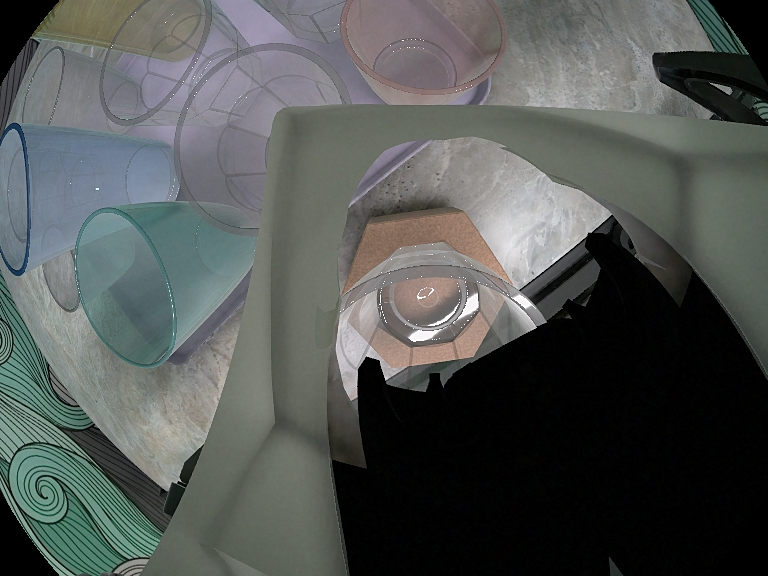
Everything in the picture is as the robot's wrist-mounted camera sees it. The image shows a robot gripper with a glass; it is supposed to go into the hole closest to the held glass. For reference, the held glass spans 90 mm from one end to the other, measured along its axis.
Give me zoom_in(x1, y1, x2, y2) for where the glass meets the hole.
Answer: zoom_in(300, 190, 540, 430)
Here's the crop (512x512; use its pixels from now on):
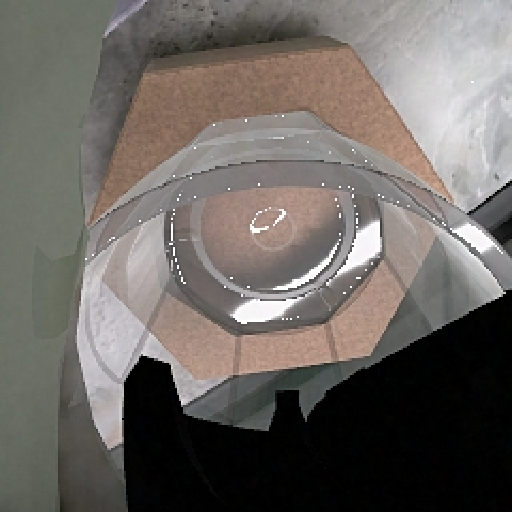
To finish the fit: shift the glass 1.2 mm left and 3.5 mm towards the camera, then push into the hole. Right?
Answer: Not yet. That move goes the wrong way. Swing the glass's back end 4° right, pivoting on its leading end. Shift the glass 1.2 mm left and 3.5 mm away from the camera. Then push it straight in.
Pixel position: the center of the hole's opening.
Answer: (269, 228)
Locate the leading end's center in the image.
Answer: (272, 224)
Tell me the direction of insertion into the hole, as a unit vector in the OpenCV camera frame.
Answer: [0.03, -0.33, 0.94]
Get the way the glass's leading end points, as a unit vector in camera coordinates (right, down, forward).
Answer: [0.11, -0.32, 0.94]
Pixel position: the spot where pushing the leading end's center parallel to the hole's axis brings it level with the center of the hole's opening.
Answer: (270, 216)
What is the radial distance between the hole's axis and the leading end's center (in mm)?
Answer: 3.7 mm
